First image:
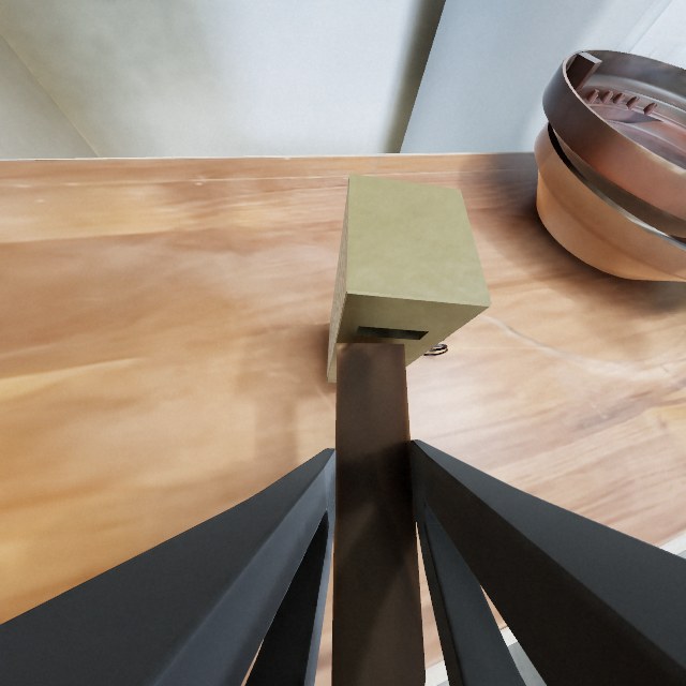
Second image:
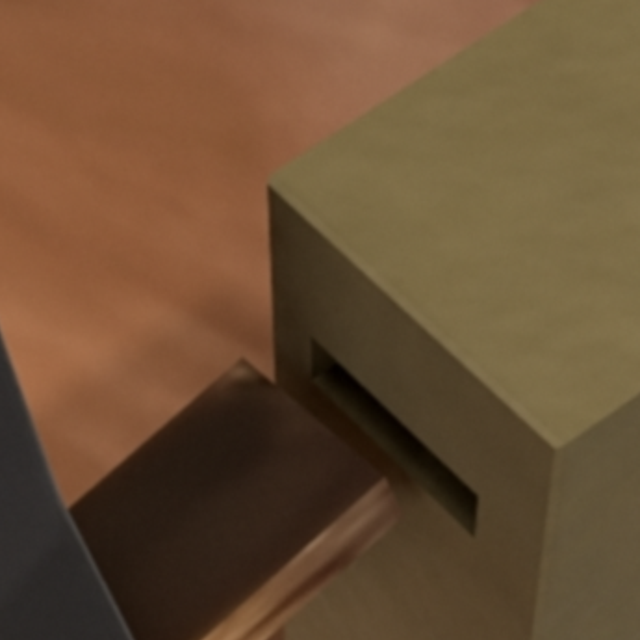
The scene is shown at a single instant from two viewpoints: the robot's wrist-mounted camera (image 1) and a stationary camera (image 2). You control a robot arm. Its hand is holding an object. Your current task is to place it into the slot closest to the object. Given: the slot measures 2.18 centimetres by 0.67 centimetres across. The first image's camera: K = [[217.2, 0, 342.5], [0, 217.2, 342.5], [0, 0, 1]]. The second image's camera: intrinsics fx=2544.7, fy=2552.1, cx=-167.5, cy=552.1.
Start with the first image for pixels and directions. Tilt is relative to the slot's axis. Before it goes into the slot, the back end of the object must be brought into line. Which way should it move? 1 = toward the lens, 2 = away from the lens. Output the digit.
1

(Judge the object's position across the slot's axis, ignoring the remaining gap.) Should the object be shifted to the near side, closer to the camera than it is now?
Yes

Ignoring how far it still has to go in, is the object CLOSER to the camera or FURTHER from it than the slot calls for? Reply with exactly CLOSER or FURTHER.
FURTHER

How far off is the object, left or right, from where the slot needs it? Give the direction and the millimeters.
7 mm left

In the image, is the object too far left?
Yes
